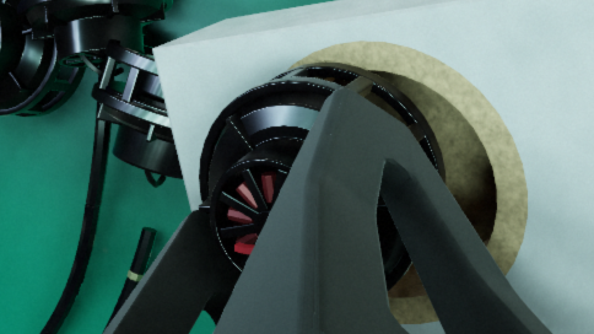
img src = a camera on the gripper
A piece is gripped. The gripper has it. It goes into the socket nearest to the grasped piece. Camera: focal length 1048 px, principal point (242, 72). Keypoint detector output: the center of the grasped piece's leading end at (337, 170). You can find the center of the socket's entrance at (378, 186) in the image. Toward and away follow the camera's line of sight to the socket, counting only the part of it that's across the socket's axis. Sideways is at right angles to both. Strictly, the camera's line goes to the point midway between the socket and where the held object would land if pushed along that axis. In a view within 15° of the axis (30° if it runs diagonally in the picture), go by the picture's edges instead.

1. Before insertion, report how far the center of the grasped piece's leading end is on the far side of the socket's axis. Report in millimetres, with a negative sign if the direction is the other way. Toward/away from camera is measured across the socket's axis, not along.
+4
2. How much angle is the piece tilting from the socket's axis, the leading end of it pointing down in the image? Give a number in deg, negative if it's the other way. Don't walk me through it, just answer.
-0.7
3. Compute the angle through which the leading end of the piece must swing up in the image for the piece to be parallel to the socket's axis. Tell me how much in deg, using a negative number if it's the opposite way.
-0.7
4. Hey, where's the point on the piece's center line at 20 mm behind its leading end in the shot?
(287, 212)
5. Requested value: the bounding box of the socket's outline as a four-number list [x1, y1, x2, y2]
[271, 70, 496, 297]
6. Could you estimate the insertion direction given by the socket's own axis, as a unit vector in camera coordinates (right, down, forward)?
[0.47, -0.24, 0.85]
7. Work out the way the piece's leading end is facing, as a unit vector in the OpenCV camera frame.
[0.46, -0.24, 0.85]
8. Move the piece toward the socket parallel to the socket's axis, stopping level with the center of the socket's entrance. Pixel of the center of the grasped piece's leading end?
(339, 169)
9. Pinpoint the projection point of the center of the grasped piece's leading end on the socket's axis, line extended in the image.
(376, 187)
